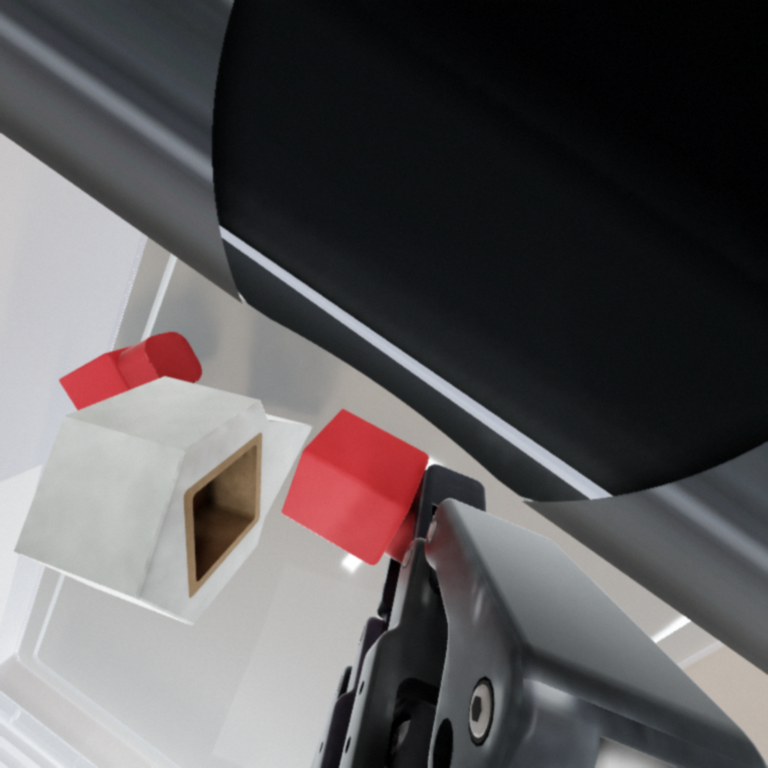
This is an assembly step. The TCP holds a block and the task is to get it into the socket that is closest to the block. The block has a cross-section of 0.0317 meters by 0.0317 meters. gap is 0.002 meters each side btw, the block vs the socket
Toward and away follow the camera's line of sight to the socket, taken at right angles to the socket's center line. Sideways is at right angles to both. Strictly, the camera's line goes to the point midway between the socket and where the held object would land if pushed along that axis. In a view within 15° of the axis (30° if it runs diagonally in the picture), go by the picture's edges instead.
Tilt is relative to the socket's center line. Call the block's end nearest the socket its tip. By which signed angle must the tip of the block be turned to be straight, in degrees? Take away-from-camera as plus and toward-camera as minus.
+9°

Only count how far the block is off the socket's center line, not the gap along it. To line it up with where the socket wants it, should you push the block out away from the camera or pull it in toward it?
Pull in

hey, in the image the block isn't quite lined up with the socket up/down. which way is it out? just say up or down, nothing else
up

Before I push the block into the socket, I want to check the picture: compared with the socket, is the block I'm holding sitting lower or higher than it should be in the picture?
higher

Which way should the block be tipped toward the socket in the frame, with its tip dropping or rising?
dropping
